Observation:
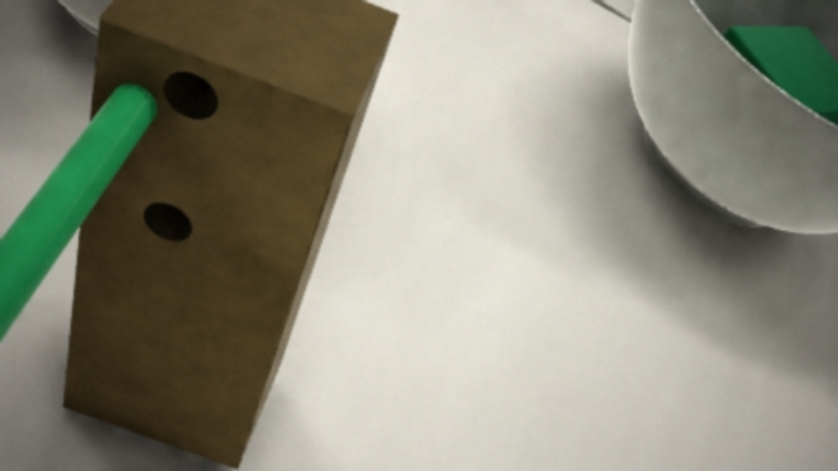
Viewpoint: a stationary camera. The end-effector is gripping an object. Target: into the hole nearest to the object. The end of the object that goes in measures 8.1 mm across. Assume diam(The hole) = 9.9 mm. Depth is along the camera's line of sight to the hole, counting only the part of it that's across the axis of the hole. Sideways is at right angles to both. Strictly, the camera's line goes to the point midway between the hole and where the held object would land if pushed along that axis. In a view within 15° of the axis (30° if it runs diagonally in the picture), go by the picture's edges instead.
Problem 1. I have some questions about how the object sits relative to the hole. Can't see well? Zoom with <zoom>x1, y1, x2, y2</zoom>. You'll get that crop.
<zoom>0, 30, 250, 280</zoom>
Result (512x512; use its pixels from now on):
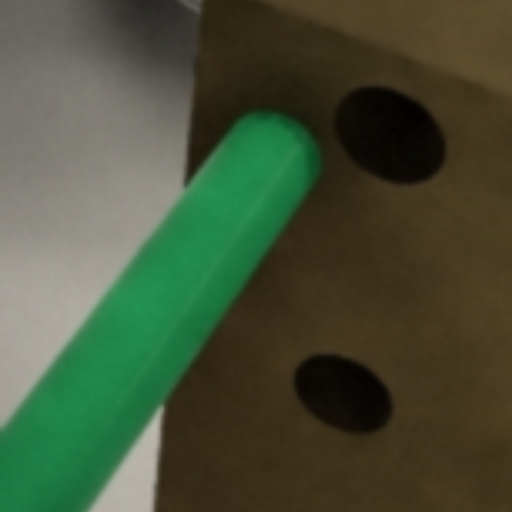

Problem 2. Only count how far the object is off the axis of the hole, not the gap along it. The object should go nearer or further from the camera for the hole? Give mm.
Nearer, 5.9 mm.

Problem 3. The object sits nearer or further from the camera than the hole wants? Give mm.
Further, 5.9 mm.

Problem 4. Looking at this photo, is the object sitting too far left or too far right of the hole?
It's sitting too far left.

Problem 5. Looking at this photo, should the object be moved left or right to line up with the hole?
It should be moved right.

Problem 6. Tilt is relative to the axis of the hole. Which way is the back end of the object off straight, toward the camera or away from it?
Toward the camera, by 5.8°.

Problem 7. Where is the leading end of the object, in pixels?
[275, 152]

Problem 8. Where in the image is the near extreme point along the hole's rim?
[416, 100]

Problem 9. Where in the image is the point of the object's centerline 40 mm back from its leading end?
[72, 439]

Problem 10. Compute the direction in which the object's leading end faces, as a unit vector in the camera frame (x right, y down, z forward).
[0.13, -0.60, 0.79]

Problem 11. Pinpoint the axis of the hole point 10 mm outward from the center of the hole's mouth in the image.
[344, 203]

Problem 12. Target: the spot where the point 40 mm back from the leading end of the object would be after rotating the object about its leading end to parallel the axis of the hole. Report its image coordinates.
[44, 467]

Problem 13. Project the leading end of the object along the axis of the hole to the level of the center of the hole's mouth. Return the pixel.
[291, 131]
